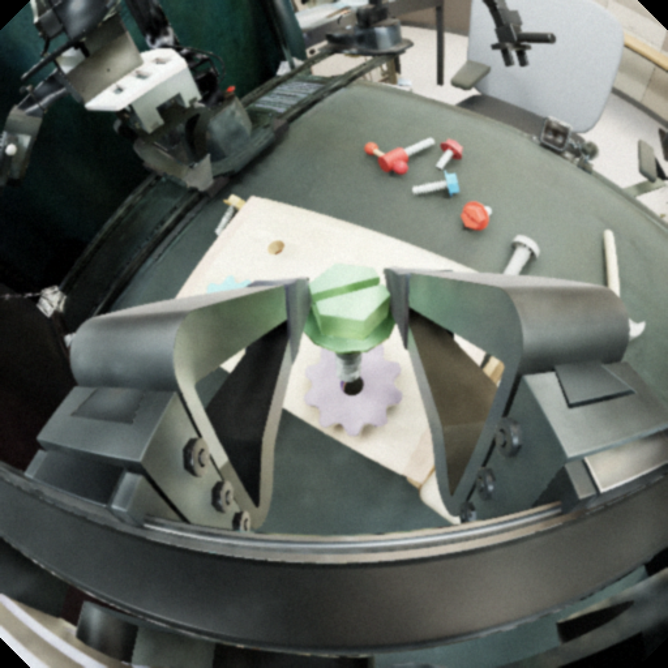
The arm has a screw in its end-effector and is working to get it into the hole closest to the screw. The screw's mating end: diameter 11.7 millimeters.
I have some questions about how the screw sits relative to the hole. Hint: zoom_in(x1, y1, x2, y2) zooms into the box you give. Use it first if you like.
zoom_in(270, 310, 410, 450)
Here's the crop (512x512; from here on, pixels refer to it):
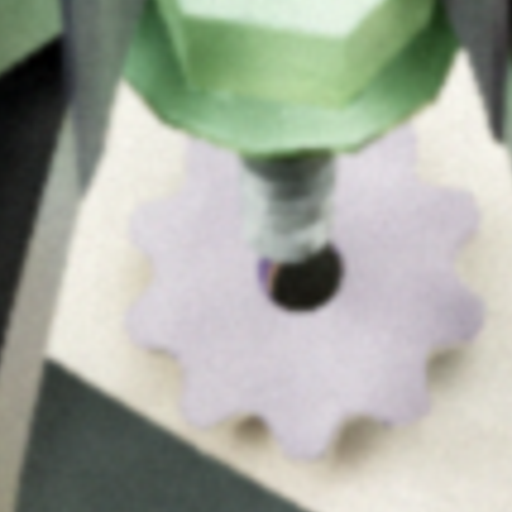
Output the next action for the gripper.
Tilt the screw's rear end 8° left and 15° down in the image, pivoting on its lower end. Move the screw 0.6 mm right and 3.3 mm down in the image. Then guide it straight in.
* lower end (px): (283,228)
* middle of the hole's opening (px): (300,270)
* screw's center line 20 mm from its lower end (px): (283,147)
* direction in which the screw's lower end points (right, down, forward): [0.04, 0.58, 0.82]
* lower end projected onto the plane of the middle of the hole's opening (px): (295,247)
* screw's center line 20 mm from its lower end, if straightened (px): (258,190)
